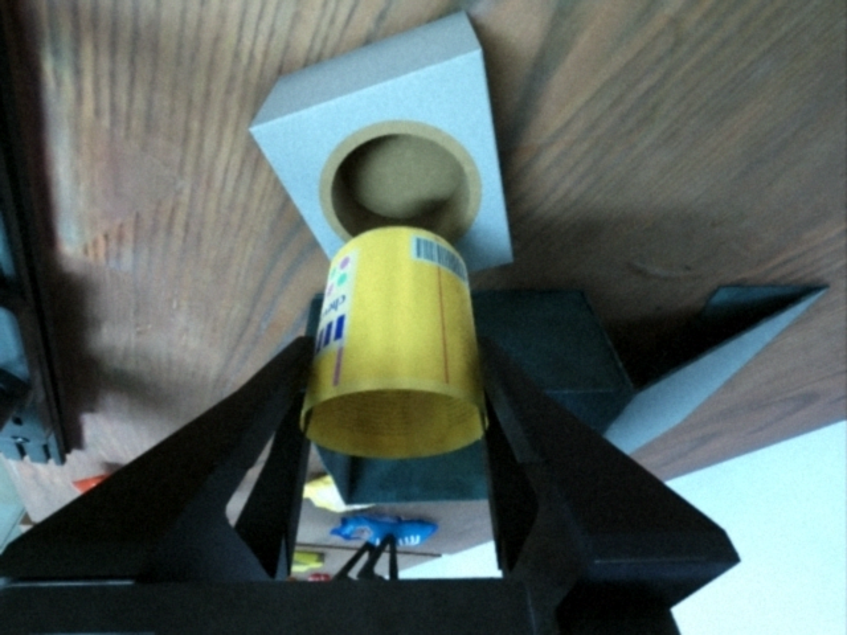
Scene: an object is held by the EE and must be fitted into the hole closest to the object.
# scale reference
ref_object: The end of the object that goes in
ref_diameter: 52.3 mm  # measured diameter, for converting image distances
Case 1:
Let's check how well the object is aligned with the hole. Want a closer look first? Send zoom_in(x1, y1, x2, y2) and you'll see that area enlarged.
zoom_in(120, 10, 640, 530)
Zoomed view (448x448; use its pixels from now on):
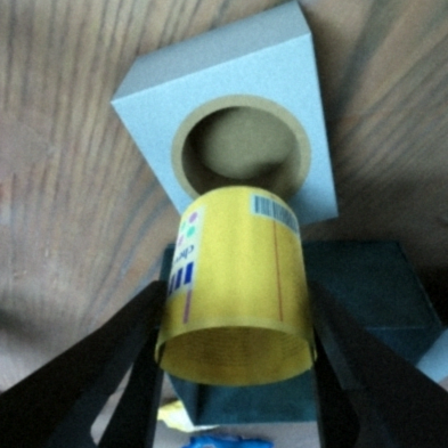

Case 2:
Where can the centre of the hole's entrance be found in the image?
(241, 164)

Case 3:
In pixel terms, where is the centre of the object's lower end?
(239, 224)

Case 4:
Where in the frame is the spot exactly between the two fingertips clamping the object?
(238, 296)

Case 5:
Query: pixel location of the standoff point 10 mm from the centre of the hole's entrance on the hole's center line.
(241, 177)

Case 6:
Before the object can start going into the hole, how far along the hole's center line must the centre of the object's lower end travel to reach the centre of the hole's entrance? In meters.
0.020 m

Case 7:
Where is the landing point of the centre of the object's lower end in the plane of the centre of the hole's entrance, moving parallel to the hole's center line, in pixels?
(240, 196)

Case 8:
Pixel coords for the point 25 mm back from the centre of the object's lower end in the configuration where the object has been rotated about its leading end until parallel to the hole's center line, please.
(239, 266)

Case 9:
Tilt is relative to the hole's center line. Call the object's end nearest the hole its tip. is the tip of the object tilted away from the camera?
no

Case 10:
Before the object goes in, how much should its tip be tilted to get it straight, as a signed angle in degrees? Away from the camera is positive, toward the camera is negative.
+4°

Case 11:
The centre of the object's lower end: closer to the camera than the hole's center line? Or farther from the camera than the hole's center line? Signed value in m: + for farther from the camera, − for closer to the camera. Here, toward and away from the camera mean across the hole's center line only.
0.018

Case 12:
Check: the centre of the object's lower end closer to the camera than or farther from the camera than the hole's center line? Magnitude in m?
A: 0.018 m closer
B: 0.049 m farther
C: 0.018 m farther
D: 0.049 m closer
C

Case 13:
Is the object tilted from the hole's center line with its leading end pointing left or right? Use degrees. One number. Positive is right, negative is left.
1
